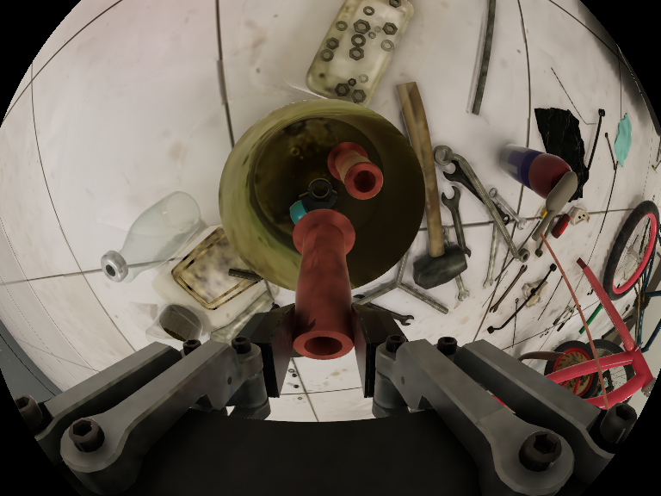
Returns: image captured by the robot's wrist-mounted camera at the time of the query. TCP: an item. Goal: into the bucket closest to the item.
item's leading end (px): [323, 235]
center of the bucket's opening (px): [323, 210]
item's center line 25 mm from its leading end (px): [323, 258]
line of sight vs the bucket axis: 21.0°
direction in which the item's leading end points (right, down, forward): [-0.02, -0.60, 0.80]
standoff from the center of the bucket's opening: 21.0 mm
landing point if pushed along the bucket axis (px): [322, 223]
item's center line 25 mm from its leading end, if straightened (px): [326, 254]

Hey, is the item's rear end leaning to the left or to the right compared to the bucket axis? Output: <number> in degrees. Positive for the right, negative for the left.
-3.9

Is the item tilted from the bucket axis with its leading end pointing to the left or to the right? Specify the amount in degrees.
3.9° right

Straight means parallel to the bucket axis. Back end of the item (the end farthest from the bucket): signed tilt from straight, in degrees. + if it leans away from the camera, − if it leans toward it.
6.5°

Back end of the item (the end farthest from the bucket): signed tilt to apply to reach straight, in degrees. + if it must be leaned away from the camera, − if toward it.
-6.5°

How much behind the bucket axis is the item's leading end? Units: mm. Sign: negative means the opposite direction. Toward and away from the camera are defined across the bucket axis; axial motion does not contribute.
10.7

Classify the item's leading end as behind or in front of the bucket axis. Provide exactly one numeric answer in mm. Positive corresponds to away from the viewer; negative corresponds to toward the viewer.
10.7
